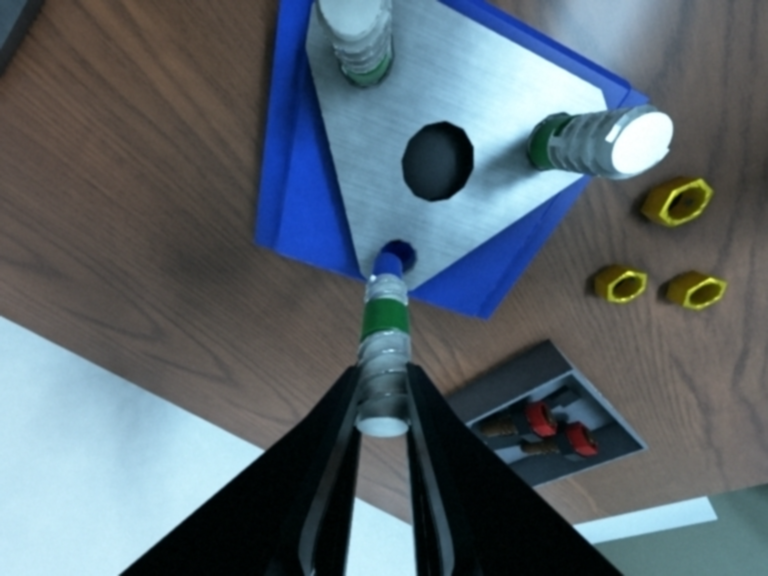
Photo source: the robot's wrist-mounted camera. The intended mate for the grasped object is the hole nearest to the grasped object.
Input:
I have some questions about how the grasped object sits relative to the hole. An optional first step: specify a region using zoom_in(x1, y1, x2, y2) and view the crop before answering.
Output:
zoom_in(330, 220, 480, 370)
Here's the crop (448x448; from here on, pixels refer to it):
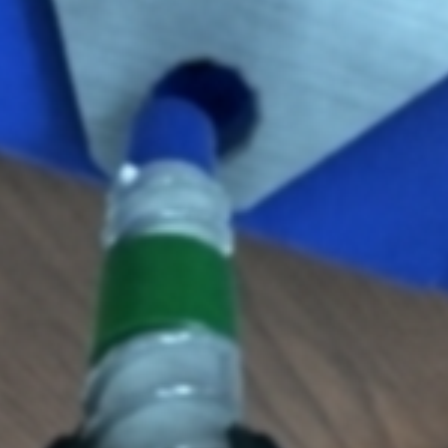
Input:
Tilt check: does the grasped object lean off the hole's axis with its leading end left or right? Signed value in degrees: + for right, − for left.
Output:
1
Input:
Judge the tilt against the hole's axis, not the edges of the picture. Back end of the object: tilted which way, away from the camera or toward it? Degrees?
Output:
Away from the camera, 11°
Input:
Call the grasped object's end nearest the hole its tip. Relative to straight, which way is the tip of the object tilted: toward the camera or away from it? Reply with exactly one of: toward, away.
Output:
toward
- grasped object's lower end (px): (171, 126)
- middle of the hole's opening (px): (201, 114)
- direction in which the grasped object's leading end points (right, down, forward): [0.03, -0.66, 0.75]
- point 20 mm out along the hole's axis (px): (204, 162)
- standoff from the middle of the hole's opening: 6 mm
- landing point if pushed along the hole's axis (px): (171, 113)
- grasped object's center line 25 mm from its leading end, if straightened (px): (169, 191)
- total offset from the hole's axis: 6 mm
